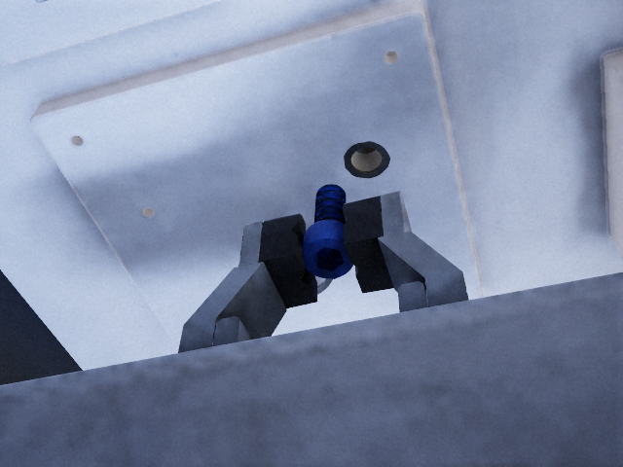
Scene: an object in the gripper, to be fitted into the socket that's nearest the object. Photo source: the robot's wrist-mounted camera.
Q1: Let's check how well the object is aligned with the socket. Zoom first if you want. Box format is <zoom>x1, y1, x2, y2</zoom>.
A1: <zoom>270, 110, 430, 270</zoom>
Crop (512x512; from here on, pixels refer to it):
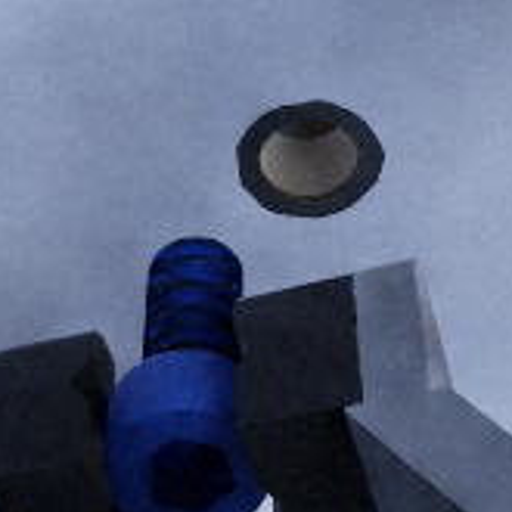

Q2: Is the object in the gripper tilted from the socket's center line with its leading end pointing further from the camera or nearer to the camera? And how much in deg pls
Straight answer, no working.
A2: Further, 4 degrees

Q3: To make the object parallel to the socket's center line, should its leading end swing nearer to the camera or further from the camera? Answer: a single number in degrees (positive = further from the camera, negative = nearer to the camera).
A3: -4

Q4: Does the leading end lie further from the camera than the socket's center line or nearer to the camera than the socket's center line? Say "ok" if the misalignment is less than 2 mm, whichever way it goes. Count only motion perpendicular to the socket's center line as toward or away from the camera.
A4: Further

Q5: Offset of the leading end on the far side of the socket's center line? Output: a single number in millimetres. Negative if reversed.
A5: 3

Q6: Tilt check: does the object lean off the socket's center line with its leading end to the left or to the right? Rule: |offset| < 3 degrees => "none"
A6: none

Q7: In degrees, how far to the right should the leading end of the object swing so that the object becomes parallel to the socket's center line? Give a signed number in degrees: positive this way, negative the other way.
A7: -2

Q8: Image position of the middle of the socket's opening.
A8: (309, 161)

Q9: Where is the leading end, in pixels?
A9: (195, 273)

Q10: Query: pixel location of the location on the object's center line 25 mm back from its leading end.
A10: (181, 452)

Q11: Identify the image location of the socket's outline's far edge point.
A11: (309, 202)

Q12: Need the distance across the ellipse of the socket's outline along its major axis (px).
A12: 99 px

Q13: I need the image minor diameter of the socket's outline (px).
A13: 81 px

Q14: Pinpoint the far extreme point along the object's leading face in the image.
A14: (197, 313)

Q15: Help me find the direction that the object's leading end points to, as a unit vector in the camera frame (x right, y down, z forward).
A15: [0.07, -0.60, 0.80]

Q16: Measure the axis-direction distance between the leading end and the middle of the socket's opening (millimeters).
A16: 12 mm

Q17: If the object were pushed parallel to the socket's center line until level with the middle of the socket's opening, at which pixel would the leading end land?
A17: (196, 195)

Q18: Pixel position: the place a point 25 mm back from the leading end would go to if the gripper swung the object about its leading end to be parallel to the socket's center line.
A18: (194, 469)
